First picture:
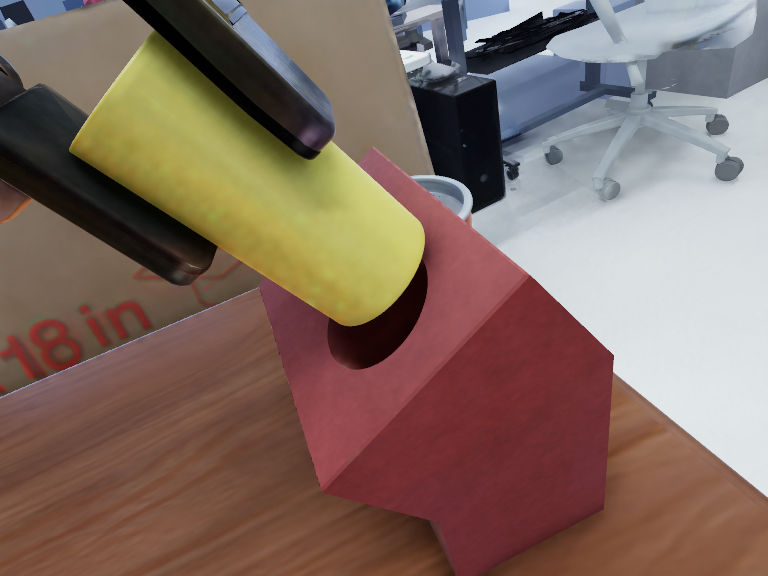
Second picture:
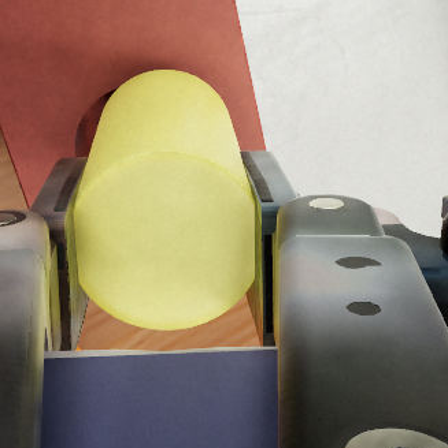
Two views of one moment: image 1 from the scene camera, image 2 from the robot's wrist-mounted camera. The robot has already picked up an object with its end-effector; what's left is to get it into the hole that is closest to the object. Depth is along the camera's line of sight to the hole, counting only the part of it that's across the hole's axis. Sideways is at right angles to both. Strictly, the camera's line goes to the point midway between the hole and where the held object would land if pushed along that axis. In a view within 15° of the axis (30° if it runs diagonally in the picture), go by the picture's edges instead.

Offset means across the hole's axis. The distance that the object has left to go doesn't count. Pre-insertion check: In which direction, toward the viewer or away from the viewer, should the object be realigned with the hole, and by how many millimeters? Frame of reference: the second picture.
Away from the viewer, 5 mm

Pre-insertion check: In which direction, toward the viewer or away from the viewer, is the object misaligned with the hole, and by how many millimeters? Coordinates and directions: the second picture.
Toward the viewer, 5 mm

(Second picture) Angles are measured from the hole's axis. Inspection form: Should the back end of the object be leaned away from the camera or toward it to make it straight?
The back end should be leaned 5° away from the camera.

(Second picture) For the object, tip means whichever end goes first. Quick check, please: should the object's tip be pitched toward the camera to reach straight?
Yes

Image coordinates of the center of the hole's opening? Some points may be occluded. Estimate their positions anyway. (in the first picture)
(373,305)

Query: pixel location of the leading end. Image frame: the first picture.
(375,269)

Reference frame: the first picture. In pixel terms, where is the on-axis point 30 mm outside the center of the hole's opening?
(268,238)

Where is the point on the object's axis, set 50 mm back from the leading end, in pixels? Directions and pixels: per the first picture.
(175,116)

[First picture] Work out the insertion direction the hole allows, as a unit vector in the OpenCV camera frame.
[0.67, 0.45, 0.60]

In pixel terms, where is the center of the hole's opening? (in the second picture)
(141,149)

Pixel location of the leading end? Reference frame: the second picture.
(164,134)

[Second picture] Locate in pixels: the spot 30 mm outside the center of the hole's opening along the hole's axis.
(136,206)

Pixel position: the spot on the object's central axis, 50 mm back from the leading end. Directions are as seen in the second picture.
(164,221)

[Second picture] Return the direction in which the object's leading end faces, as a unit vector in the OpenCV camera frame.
[0.06, -0.34, 0.94]

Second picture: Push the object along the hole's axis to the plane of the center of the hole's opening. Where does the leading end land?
(165,128)

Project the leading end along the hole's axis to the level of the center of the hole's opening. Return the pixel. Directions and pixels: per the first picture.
(386,277)

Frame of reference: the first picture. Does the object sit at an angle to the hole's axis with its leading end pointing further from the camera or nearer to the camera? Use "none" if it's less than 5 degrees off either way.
none
